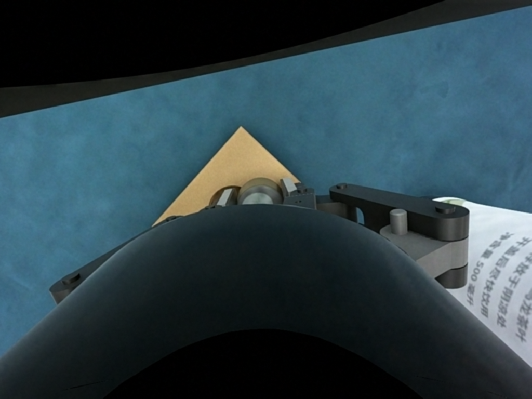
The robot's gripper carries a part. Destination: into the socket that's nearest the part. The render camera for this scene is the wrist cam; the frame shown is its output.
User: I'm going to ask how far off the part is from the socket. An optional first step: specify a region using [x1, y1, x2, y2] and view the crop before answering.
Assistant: [180, 60, 390, 270]
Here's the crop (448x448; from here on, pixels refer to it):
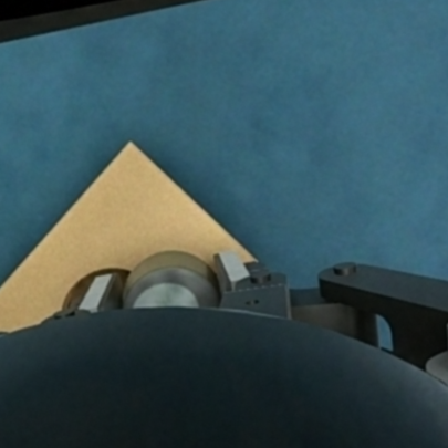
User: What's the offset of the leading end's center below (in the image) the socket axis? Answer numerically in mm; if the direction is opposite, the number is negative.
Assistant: -8
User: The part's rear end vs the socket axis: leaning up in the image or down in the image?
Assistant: down
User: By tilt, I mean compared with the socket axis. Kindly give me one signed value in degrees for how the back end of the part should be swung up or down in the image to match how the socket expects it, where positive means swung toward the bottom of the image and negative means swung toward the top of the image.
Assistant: -9.1°
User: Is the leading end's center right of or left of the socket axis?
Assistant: right
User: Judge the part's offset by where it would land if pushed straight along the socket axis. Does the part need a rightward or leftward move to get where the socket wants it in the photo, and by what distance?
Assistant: Leftward, 19 mm
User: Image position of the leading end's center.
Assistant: (172,298)
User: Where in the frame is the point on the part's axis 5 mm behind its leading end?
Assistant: (172,303)
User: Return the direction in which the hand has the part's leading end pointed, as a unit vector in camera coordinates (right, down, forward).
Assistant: [-0.03, -0.30, 0.95]
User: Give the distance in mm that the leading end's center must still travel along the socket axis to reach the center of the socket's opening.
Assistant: Unclear from nearly end-on: about 0 to 13 mm. A side view would help.
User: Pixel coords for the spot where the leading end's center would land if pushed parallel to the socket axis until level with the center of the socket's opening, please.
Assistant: (173,296)
